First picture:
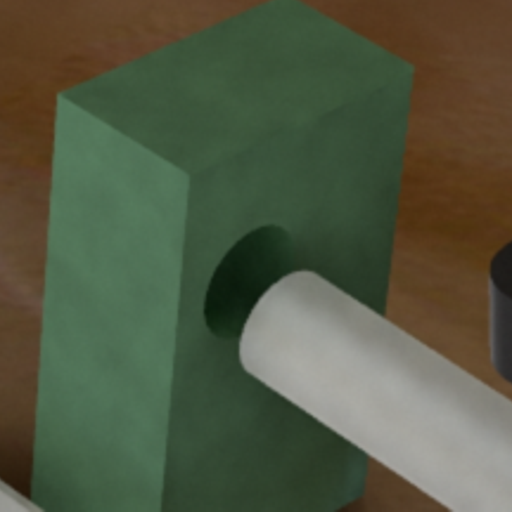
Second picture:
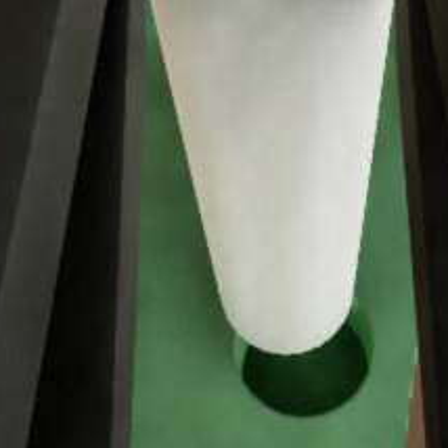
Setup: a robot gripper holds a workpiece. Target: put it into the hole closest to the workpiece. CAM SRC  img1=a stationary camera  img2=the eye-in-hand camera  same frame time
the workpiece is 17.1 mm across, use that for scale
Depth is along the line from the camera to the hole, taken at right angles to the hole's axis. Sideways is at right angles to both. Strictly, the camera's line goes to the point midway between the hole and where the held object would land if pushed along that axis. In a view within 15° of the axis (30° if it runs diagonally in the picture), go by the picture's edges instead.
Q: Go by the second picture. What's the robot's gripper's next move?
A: Move the workpiece 2.2 mm right and 6.6 mm down in the image. Then push it straight in.
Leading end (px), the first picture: [282, 323]
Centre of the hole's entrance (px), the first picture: [249, 282]
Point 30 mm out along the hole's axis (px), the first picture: [402, 378]
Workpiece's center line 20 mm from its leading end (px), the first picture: [382, 390]
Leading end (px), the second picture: [286, 287]
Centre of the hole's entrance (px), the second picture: [303, 344]
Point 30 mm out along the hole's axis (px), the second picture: [301, 298]
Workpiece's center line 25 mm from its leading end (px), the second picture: [284, 237]
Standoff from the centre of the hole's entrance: 4.2 mm
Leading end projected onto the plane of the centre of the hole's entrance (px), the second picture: [287, 293]
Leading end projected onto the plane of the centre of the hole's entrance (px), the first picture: [261, 310]
